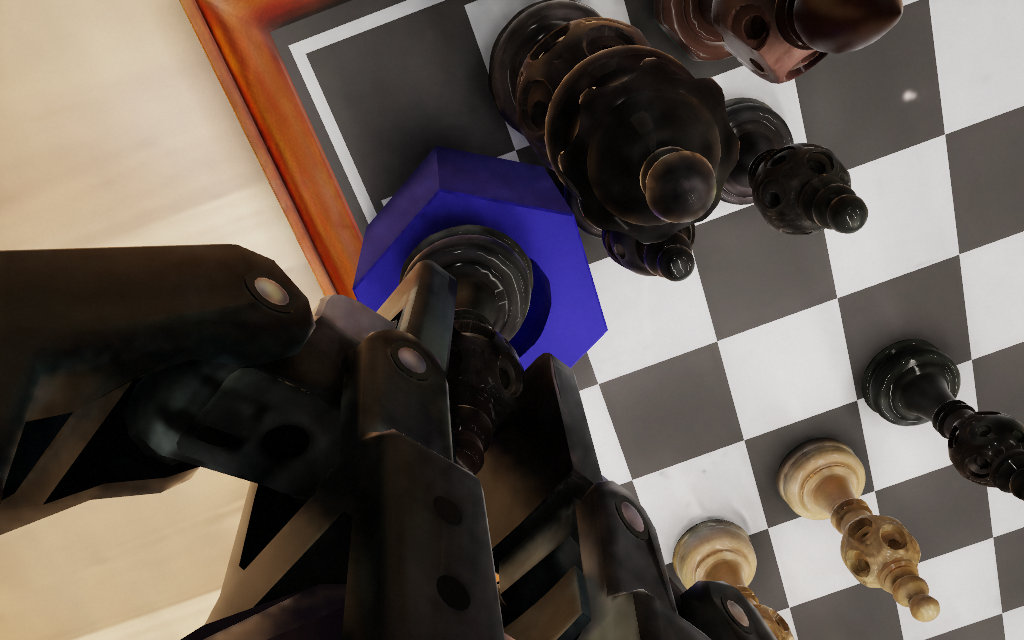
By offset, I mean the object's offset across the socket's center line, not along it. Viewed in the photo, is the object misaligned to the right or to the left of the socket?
Left
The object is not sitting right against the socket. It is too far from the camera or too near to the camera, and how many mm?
Too near to the camera, by 8.2 mm.
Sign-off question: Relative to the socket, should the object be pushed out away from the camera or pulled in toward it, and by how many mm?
Out away from the camera, 8.2 mm
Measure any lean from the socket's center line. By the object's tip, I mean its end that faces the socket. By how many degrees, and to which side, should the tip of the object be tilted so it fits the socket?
4.0° to the left
